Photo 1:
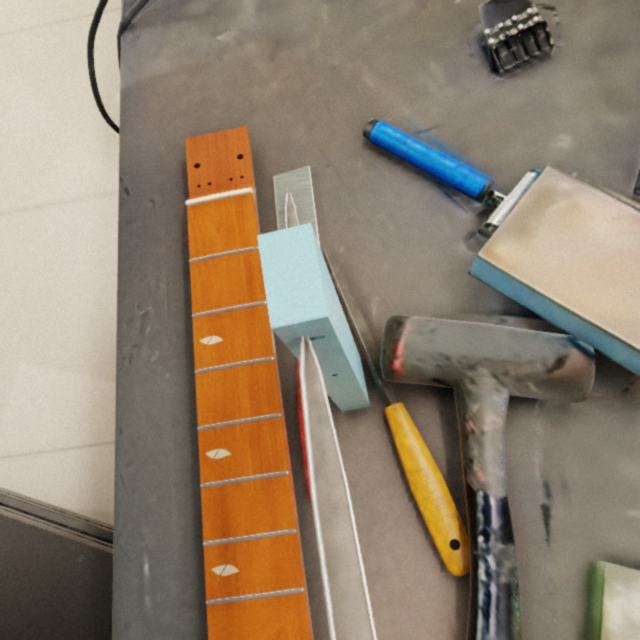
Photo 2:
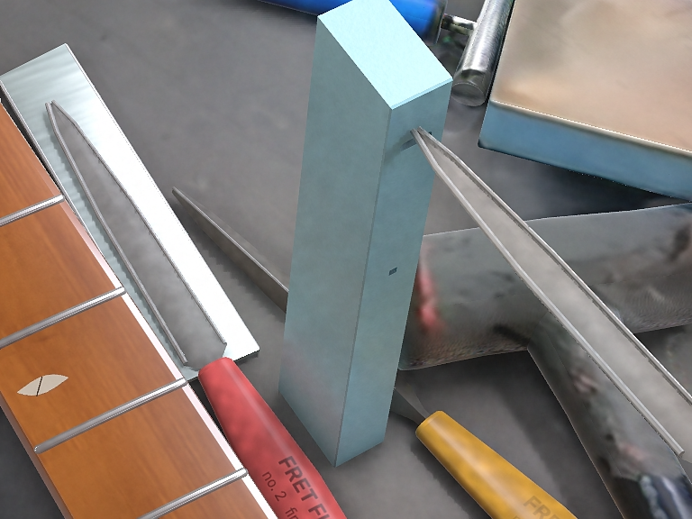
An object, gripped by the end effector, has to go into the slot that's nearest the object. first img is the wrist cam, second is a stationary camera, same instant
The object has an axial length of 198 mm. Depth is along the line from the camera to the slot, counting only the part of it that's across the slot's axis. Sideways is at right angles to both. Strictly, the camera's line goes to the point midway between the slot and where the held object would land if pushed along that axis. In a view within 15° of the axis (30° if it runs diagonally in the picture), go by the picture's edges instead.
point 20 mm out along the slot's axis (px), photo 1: [322, 404]
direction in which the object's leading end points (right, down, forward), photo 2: [-0.56, -0.66, 0.51]
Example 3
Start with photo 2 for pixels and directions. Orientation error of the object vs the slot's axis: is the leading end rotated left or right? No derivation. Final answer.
left
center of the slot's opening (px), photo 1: [311, 338]
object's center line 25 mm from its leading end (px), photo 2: [483, 204]
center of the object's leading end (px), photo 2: [414, 129]
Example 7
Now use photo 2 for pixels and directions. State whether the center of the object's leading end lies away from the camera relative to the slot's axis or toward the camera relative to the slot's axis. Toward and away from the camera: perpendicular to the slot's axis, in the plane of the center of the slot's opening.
toward
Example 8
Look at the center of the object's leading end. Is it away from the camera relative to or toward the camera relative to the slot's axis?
toward
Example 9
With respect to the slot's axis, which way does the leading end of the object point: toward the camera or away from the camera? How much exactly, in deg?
away, 5.2°
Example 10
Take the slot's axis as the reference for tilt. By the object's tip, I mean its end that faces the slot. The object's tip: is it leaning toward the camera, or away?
away
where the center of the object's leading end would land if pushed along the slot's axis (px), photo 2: [413, 128]
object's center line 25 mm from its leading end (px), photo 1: [318, 420]
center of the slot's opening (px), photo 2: [416, 140]
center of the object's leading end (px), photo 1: [304, 336]
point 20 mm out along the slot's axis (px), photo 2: [468, 205]
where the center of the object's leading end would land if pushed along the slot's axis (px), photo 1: [304, 334]
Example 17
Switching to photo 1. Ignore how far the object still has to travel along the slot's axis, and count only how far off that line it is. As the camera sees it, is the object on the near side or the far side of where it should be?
the near side
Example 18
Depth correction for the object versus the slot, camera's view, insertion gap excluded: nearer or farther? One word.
farther
